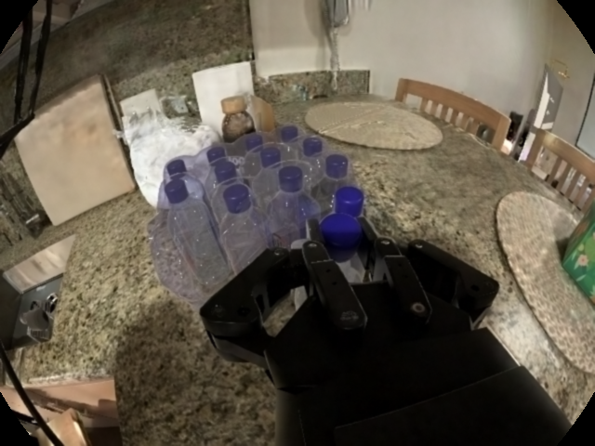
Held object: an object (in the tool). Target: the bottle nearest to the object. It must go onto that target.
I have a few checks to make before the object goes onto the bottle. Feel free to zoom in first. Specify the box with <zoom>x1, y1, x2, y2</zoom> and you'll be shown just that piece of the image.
<zoom>280, 190, 380, 290</zoom>
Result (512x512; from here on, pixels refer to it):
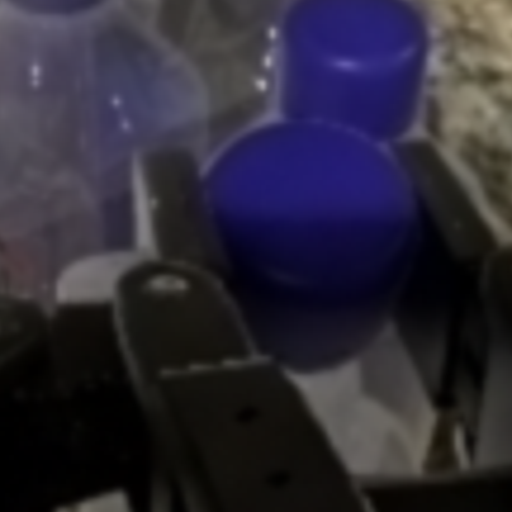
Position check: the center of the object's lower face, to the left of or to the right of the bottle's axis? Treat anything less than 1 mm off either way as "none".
none
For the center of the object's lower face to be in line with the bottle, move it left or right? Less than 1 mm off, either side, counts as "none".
none
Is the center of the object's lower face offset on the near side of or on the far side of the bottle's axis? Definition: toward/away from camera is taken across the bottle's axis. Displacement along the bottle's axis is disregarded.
far side
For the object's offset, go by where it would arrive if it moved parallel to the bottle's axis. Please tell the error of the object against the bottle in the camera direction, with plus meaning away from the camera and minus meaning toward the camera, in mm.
+5 mm
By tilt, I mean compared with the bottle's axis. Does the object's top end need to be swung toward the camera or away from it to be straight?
The top end needs to be swung away from the camera.
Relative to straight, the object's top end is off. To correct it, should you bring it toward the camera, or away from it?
away
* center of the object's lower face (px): (291, 282)
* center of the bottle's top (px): (282, 360)
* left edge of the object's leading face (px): (188, 267)
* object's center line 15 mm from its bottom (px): (308, 221)
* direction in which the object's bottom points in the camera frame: [0.00, 0.61, 0.80]
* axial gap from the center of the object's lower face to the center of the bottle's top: 11 mm
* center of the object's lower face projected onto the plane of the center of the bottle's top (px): (286, 331)
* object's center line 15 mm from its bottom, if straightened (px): (299, 206)
